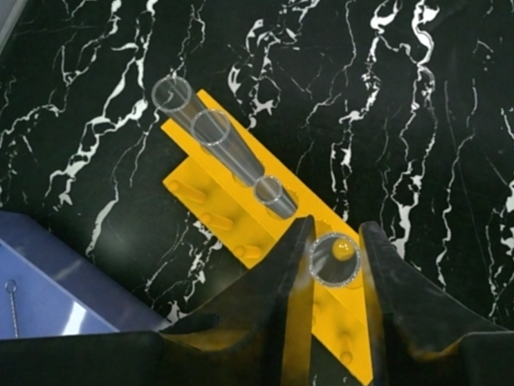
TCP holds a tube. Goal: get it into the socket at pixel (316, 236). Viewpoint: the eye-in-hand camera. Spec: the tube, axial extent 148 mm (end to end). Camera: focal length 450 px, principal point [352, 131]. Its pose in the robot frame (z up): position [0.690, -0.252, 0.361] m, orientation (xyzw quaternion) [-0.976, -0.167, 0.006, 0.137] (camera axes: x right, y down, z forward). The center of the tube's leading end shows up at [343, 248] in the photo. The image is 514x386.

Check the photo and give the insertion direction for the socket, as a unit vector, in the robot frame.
[0.00, 0.00, -1.00]
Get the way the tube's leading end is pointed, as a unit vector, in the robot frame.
[0.02, 0.05, -1.00]
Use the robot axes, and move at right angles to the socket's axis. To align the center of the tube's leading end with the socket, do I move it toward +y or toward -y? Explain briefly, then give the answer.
Move to the right ≈ -17.3 mm, along [0.94, 0.33, 0.00]
Move toward the bottom of the picture ≈ -8.3 mm, along [0.33, -0.94, 0.00]
y: -17.3 × 0.33 + -8.3 × -0.94 = 2.1 mm
So: +y
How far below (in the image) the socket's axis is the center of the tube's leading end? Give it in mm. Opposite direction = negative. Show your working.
Leading end at [343, 248], socket at [316, 236]
Gap along the axis ≈ 22.2 mm
Pushed straight in, it lands at [343, 249]
Its miss has a component of 13.1 px toward the bottom of the picture
Scale that way ≈ 1.58 px/mm
Offset = 13.1 / 1.58 = 8.3 mm
So: 8.3
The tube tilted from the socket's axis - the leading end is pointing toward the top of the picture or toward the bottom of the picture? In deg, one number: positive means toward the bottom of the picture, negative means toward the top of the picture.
-2
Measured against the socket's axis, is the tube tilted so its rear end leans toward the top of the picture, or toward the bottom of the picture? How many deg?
Down, 2 degrees
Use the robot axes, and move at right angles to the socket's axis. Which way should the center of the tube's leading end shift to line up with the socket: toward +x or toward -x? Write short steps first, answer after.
Move to the right ≈ -17.3 mm, along [0.94, 0.33, 0.00]
Move toward the bottom of the picture ≈ -8.3 mm, along [0.33, -0.94, 0.00]
x: -17.3 × 0.94 + -8.3 × 0.33 = -19.0 mm
So: -x
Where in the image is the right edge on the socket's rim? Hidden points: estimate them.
[333, 236]
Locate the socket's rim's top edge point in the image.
[317, 219]
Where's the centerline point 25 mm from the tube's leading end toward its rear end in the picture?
[342, 249]
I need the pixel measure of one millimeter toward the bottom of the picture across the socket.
1.6
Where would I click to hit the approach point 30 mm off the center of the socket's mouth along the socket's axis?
[314, 234]
